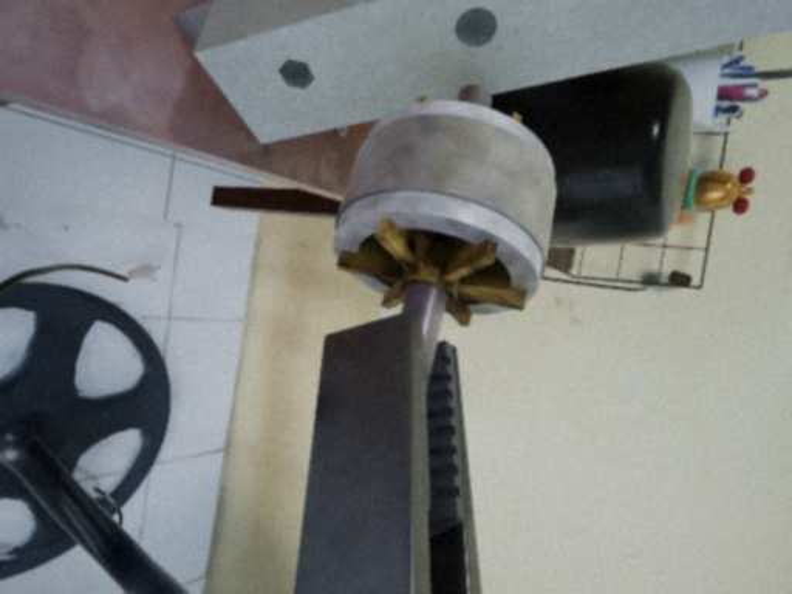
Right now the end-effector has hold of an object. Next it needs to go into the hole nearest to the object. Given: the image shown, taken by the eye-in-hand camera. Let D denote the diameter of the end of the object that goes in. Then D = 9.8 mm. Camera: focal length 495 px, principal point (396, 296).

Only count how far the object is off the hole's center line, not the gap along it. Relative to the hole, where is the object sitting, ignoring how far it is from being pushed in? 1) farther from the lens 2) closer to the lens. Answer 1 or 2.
1
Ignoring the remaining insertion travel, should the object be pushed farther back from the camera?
No.
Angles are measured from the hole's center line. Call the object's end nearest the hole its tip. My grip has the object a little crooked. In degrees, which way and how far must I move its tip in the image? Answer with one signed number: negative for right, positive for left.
11°
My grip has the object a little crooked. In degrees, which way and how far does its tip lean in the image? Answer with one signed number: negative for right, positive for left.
-11°
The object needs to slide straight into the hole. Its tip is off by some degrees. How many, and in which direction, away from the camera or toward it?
4 degrees, toward the camera.
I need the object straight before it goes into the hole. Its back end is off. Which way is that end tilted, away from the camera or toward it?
Away from the camera.
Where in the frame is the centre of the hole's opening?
(476, 28)
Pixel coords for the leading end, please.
(474, 98)
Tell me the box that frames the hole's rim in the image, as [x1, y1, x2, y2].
[455, 7, 497, 47]
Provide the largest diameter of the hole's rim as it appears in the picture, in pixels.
44 px
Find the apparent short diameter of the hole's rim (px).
38 px
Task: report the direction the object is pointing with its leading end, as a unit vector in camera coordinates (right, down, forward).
[0.24, -0.89, 0.38]
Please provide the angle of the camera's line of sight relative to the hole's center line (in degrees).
33°
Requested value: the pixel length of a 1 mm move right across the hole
3.3
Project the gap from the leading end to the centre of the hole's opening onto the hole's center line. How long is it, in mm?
29.2 mm
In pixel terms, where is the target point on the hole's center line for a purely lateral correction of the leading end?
(476, 92)
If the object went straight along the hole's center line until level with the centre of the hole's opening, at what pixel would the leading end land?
(473, 34)
